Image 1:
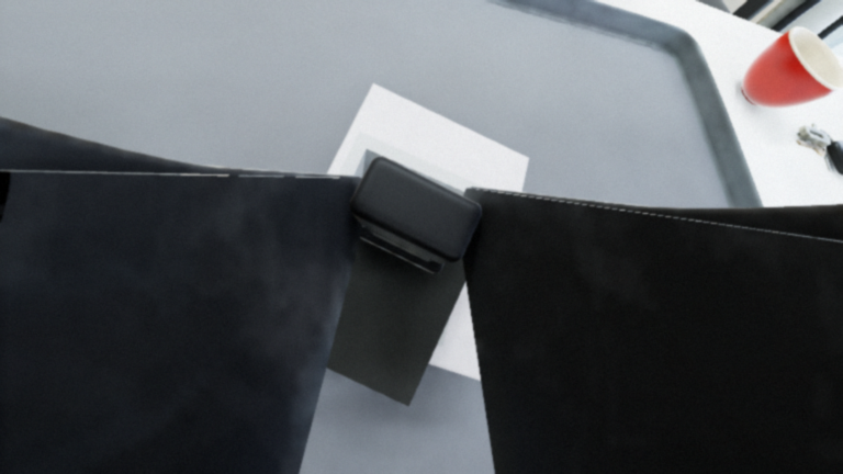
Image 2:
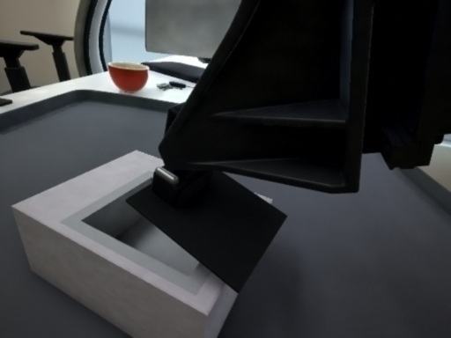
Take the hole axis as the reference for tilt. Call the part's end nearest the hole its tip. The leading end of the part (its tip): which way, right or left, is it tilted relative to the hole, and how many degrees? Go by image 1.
Right, 10°

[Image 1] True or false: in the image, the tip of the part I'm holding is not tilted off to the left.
True

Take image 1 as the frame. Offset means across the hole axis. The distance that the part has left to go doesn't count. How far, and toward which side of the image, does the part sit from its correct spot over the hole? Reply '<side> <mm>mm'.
left 10mm

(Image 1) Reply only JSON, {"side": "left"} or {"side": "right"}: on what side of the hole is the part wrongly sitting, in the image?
{"side": "left"}

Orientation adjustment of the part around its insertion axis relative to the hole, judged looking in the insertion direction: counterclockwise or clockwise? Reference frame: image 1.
counterclockwise

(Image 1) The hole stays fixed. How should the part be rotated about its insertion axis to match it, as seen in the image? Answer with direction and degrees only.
counterclockwise 6 degrees

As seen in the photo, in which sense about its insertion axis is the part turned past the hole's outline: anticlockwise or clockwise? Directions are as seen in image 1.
clockwise

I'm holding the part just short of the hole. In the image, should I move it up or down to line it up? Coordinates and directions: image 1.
up

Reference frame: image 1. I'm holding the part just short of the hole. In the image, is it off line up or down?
down

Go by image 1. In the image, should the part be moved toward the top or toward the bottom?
Top

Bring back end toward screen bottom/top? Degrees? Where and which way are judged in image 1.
Toward screen top, 10°
